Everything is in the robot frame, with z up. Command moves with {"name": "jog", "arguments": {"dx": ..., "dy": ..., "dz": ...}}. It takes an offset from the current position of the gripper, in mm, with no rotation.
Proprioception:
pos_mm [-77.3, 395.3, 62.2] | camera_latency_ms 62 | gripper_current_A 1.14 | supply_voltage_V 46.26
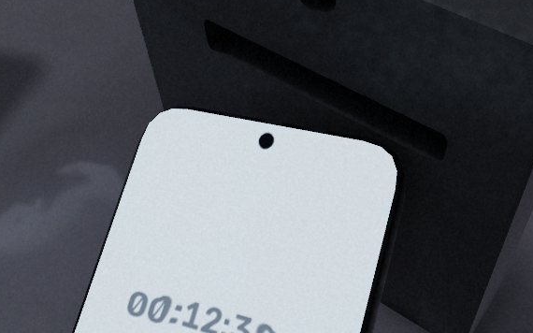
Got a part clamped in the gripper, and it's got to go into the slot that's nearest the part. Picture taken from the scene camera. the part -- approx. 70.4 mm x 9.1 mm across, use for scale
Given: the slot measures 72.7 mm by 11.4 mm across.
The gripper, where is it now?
[-77.3, 395.3, 62.2]
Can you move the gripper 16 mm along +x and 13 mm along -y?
{"name": "jog", "arguments": {"dx": 16.0, "dy": -13.0, "dz": 0.0}}
